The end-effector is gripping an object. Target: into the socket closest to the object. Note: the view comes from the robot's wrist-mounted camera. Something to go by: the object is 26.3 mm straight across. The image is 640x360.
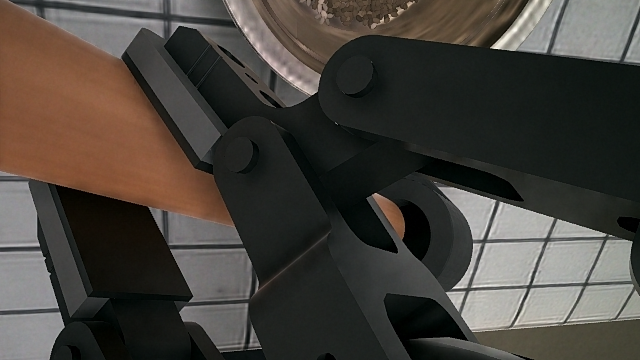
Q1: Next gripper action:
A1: Move the object 8.0 mm toward the viewer. Then slide it straight in.
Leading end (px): (376, 228)
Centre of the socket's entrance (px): (393, 235)
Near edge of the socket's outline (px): (428, 248)
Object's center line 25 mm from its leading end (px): (348, 218)
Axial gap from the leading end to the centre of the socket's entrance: 0.6 mm
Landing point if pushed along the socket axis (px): (377, 229)
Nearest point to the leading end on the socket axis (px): (393, 235)
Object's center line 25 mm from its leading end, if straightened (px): (349, 218)
